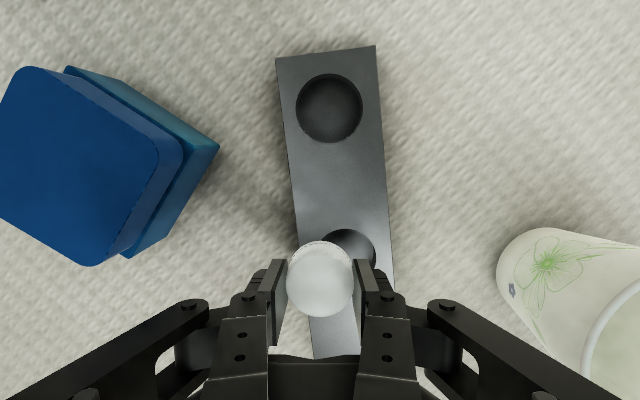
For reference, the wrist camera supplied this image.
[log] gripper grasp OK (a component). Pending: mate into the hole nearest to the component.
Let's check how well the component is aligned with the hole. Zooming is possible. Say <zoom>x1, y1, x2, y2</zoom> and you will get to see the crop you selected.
<zoom>210, 150, 410, 350</zoom>
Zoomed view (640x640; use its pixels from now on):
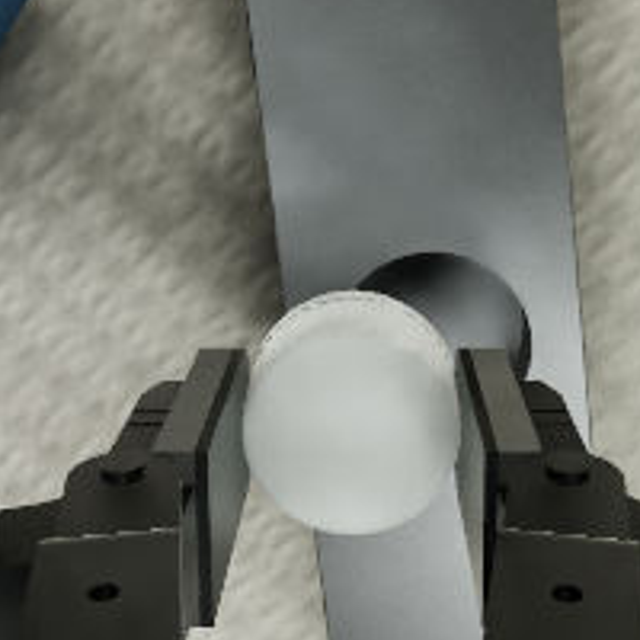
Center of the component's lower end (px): [353, 388]
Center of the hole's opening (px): [432, 348]
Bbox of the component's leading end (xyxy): [252, 290, 454, 483]
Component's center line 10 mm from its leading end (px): [352, 413]
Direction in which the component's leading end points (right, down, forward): [0.02, -0.16, 0.99]
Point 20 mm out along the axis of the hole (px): [439, 396]
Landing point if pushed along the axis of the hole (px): [354, 367]
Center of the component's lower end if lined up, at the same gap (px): [435, 368]

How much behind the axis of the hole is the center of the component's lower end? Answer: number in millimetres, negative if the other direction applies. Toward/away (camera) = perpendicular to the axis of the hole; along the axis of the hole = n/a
2.7

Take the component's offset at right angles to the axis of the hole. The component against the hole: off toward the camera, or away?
away

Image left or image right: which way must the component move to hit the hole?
Image right

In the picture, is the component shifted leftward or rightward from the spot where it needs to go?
It's shifted leftward.
